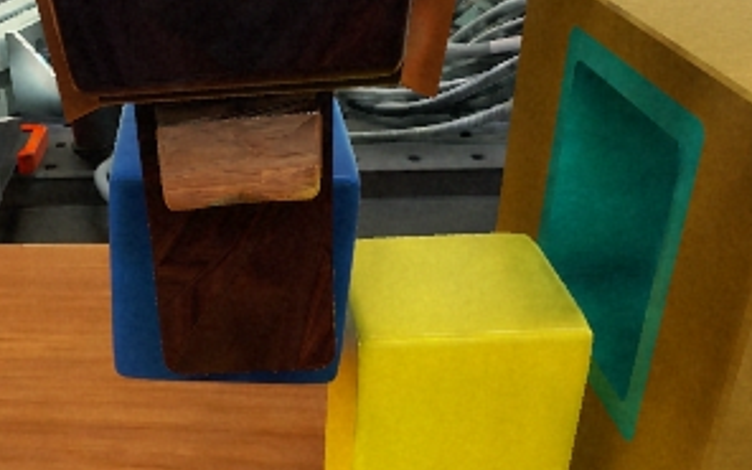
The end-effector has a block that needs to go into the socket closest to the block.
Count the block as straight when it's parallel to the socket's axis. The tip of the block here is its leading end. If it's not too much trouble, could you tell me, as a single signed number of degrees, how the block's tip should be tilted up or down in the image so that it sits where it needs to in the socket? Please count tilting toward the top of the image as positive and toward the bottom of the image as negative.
+3.6°
